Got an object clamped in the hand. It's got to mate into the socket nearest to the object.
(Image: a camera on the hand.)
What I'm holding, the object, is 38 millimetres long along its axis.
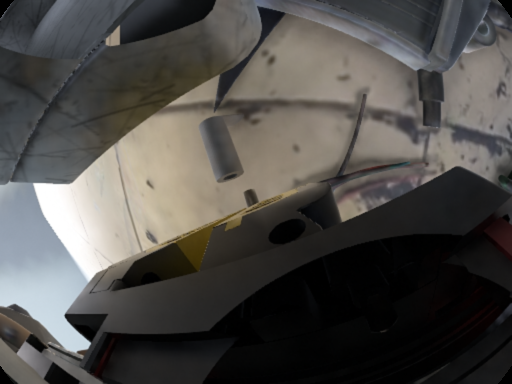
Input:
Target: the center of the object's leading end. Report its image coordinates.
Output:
(249, 191)
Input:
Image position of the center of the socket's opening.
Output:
(230, 176)
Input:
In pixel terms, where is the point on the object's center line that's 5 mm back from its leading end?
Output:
(251, 200)
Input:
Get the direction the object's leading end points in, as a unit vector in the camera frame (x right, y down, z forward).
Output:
[-0.31, -0.90, 0.30]
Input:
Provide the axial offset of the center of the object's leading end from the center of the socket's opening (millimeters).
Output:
10.9 mm
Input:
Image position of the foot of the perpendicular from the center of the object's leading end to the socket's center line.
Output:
(237, 195)
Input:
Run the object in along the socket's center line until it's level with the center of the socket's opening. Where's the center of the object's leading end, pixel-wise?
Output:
(241, 172)
